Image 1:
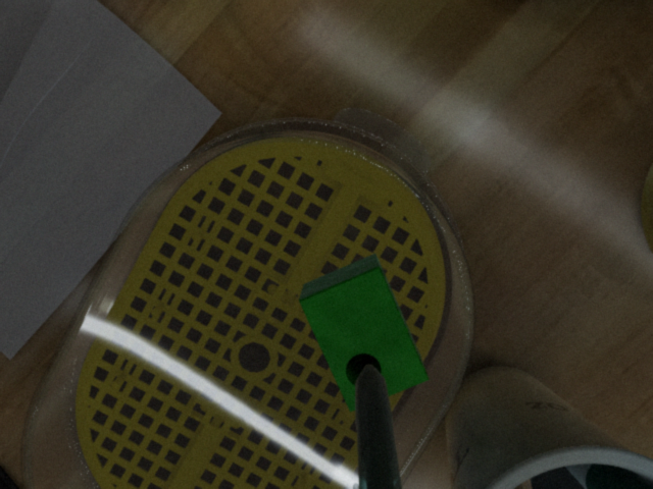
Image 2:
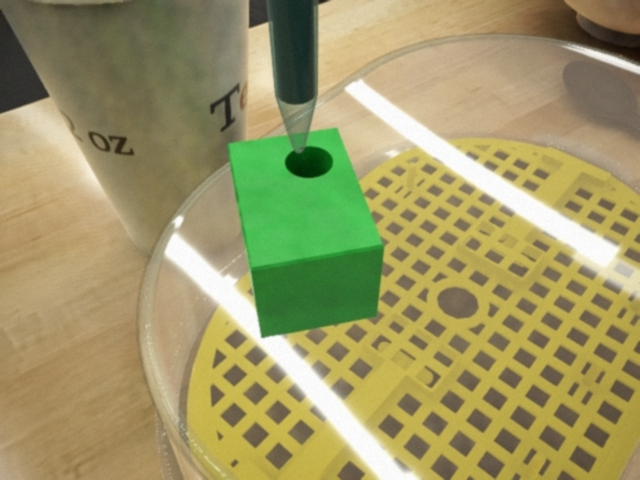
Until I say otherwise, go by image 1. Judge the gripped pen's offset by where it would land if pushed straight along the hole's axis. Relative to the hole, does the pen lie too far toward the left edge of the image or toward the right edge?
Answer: It lies too far toward the right edge.

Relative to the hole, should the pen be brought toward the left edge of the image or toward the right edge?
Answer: It should be brought toward the left edge.

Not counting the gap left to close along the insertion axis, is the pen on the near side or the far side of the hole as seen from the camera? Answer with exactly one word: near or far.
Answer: near

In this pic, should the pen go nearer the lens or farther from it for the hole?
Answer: Farther

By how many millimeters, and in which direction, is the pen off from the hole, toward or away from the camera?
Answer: 3 mm toward the camera
